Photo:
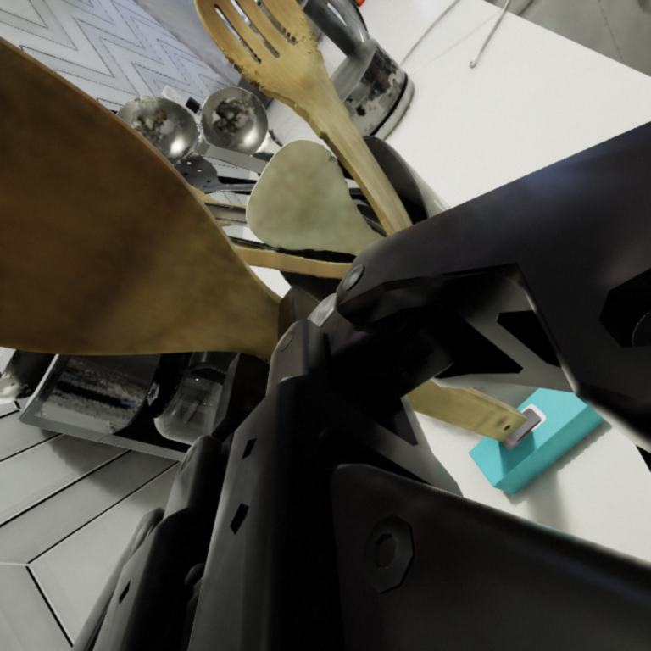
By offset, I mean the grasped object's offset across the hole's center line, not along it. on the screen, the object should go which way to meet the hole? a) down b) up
b

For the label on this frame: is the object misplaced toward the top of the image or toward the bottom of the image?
Bottom

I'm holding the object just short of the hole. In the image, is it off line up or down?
down

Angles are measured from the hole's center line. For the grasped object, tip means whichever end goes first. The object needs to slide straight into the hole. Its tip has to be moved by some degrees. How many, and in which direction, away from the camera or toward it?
6 degrees, toward the camera.

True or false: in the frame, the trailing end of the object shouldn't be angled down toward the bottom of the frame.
True

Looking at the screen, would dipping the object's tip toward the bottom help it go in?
Yes

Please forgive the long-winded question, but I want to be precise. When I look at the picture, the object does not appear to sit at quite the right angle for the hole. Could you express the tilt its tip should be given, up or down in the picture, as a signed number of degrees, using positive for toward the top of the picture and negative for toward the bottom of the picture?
-3°

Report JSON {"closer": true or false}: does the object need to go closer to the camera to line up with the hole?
{"closer": true}
